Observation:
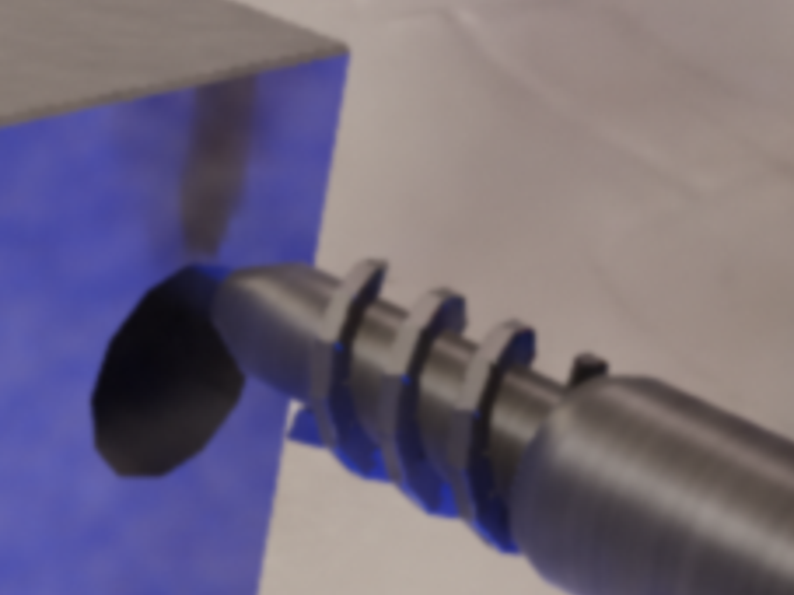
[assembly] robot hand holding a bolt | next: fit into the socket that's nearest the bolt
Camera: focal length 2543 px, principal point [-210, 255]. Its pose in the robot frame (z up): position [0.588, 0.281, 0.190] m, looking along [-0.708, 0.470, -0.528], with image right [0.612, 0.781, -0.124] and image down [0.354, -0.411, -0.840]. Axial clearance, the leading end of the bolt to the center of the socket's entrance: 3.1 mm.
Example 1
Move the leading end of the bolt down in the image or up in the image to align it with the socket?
Down

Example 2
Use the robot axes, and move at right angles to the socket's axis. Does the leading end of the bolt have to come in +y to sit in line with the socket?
No

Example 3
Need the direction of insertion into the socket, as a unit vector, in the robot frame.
[-1.00, 0.00, 0.00]

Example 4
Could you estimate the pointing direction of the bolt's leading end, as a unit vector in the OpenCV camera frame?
[-0.63, -0.36, 0.69]

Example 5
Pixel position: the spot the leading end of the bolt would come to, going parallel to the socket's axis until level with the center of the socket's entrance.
[195, 279]

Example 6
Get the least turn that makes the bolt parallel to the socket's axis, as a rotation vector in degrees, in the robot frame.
[0, -1, -1]

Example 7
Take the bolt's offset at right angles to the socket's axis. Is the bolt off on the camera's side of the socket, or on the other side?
the camera's side

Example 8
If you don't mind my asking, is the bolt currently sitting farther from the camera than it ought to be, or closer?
closer

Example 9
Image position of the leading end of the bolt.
[230, 297]

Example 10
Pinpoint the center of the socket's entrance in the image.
[176, 372]

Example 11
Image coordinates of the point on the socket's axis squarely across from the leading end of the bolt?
[211, 391]

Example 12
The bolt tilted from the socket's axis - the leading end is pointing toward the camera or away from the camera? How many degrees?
2° toward

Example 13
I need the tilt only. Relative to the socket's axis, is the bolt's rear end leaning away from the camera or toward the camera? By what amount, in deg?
2° away

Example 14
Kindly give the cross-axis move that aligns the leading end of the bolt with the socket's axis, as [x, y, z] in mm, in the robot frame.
[0.0, -2.1, -6.2]

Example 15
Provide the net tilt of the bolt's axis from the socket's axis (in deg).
2
